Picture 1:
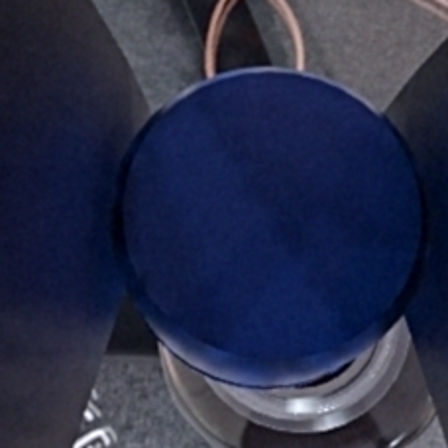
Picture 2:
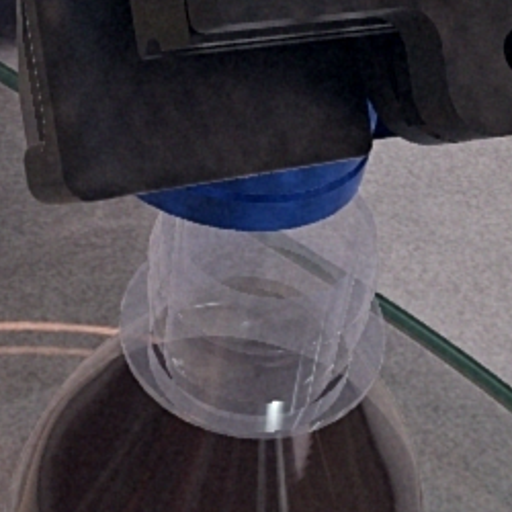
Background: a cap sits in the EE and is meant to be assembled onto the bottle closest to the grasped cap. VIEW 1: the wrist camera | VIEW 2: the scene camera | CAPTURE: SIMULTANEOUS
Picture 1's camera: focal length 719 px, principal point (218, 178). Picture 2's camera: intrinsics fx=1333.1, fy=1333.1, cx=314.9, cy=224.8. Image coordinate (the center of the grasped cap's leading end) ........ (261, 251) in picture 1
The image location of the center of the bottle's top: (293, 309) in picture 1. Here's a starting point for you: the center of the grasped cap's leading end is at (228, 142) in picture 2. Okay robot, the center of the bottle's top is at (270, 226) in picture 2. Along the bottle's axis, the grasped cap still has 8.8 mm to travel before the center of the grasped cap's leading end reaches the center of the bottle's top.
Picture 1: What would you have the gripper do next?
Tilt the cap's rear end 7.0° left and 4.6° toward the bottom of the picture, pivoting on its bottom. Shift the cap 0.3 cm right and 0.6 cm toward the bottom of the picture. Then guide it straight on.
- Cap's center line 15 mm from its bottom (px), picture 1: (268, 218)
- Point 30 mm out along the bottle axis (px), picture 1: (281, 291)
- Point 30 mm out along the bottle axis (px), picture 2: (306, 16)
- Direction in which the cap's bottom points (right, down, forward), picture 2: [-0.20, 0.77, 0.60]
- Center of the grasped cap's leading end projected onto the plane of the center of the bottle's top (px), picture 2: (221, 198)
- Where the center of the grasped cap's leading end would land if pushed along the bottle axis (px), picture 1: (266, 260)
